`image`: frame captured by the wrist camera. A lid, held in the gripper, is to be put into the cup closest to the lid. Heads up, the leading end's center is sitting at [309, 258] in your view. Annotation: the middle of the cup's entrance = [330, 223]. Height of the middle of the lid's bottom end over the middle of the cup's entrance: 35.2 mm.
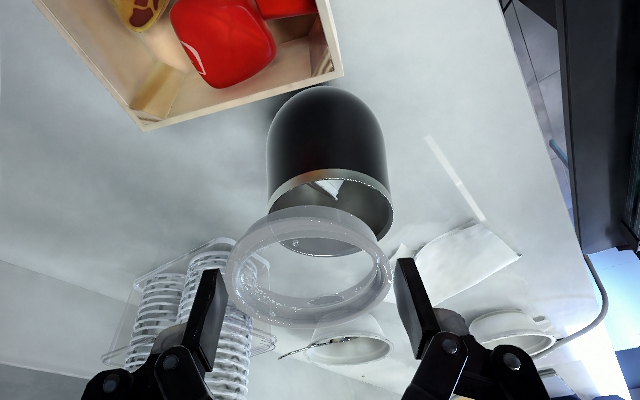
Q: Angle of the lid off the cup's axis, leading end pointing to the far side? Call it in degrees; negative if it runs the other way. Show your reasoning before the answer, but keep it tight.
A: Leading end at [309, 258]
20 mm back along its center line: [310, 291]
If it were straight, that would be at [310, 294]
The difference has a component of 2.8 px to the near side
At about 0.99 px/mm, that's 2.8 / 0.99 = 2.8 mm
Its rear end leans asin(2.8 / 20) = 8° that way, so its leading end points to the far side
=> 8

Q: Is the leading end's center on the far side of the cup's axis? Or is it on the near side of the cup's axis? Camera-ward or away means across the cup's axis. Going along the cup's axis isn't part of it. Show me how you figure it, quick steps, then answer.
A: Leading end at [309, 258], cup at [330, 223]
Gap along the axis ≈ 35.2 mm
Pushed straight in, it lands at [309, 206]
Its miss has a component of 18.2 px to the near side
Scale that way ≈ 1.06 px/mm
Offset = 18.2 / 1.06 = 17.2 mm
=> Near side
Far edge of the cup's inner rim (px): [330, 256]
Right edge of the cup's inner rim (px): [391, 220]
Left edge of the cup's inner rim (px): [269, 226]
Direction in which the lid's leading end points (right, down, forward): [-0.04, -0.64, 0.77]
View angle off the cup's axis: 52°
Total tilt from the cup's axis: 8°
